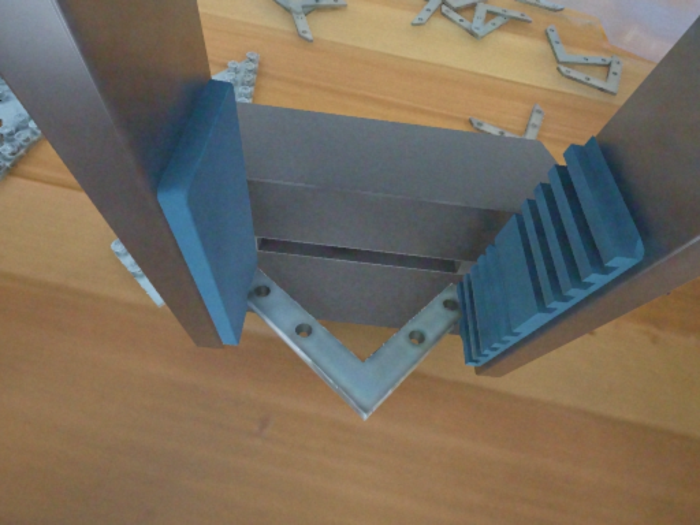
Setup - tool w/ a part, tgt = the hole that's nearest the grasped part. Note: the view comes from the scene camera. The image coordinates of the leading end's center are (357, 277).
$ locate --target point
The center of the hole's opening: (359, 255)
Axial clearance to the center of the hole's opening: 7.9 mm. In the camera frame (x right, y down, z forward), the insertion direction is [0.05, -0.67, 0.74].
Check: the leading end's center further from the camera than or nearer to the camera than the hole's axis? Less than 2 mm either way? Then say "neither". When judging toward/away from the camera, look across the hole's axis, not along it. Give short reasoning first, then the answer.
Leading end at (357, 277), hole at (359, 255)
Gap along the axis ≈ 7.9 mm
Pushed straight in, it lands at (358, 256)
Its miss has a component of 0.5 px further from the camera
Scale that way ≈ 2.85 px/mm
Offset = 0.5 / 2.85 = 0.2 mm
Answer: neither

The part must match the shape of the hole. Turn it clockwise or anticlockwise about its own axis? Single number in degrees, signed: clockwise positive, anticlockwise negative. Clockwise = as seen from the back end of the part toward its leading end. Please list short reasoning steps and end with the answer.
Across its leading end, its midline runs from (252, 268) to (455, 285)
Matched to the hole, that would run from (252, 271) to (456, 282)
So it's rolled about 2° clockwise
Answer: -2

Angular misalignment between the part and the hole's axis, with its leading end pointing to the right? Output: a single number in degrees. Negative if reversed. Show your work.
Leading end at (357, 277)
30 mm back along its center line: (363, 391)
If it were straight, that would be at (350, 390)
The difference has a component of 13.1 px to the right
At about 5.36 px/mm, that's 13.1 / 5.36 = 2.4 mm
Its back end leans asin(2.4 / 30) = 5° that way, so its leading end points to the left
Answer: -5
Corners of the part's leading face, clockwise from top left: (252, 265), (456, 282), (453, 287), (252, 271)
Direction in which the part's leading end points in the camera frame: [-0.03, -0.68, 0.73]
